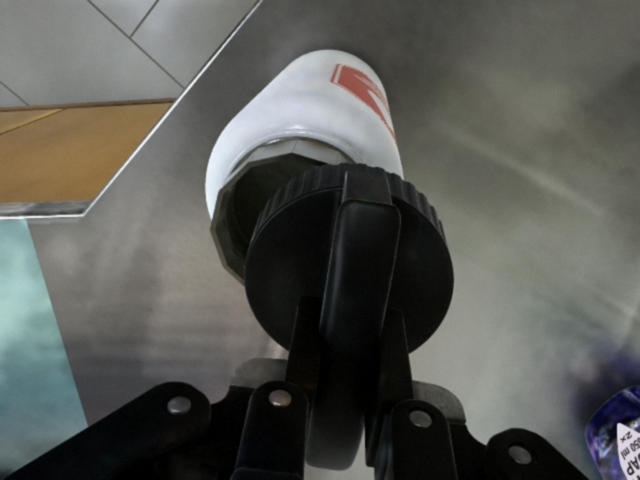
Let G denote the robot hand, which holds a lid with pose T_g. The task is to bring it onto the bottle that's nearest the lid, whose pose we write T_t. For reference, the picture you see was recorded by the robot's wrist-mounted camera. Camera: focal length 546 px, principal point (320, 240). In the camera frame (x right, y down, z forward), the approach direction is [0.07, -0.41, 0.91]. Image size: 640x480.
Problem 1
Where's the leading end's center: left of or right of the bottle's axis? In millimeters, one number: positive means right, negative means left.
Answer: 22
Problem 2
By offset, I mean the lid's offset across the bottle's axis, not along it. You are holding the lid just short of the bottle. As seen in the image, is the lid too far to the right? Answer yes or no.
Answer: Yes
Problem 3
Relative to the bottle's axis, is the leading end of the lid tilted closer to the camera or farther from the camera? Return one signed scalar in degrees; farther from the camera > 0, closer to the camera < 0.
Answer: -1
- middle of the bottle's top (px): (292, 233)
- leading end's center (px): (348, 254)
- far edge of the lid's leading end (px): (332, 334)
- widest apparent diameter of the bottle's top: 163 px
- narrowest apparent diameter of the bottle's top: 148 px
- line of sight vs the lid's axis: 27°
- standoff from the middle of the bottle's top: 11 mm
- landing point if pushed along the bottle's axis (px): (349, 241)
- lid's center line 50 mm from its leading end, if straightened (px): (344, 334)
